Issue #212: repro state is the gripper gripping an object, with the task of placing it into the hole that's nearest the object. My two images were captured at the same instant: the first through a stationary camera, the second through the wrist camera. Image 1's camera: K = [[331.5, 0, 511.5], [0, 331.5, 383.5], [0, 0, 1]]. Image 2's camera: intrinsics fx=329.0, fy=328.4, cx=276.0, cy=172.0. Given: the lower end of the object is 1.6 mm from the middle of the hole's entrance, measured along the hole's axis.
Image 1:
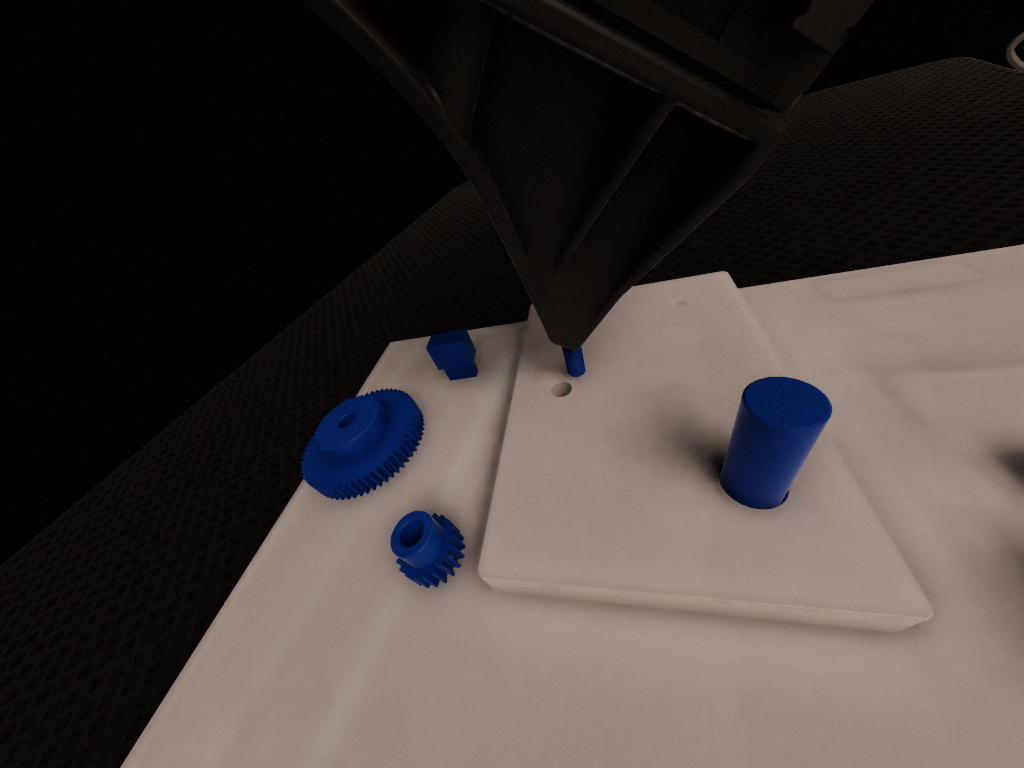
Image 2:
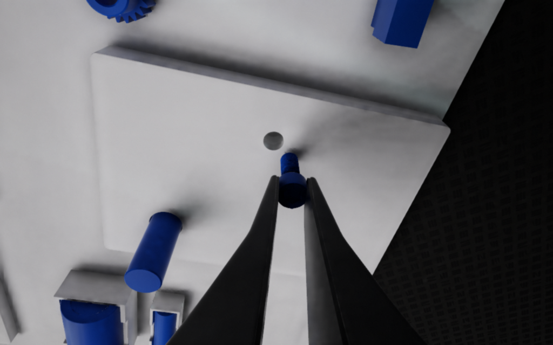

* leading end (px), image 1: (576, 371)
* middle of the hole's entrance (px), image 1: (561, 389)
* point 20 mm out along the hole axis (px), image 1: (552, 354)
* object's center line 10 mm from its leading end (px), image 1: (573, 354)
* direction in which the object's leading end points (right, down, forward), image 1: [0.27, 0.69, 0.67]
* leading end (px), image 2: (289, 159)
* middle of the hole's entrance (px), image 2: (273, 141)
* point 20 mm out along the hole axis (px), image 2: (274, 164)
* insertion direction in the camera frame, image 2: [-0.01, -0.53, 0.85]
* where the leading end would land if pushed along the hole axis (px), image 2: (288, 157)
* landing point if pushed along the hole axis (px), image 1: (577, 374)
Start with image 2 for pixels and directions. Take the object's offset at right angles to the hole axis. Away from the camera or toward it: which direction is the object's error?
Away from the camera.
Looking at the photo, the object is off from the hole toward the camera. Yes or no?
No
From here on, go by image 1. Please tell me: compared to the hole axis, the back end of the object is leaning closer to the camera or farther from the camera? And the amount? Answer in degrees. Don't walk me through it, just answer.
0 degrees
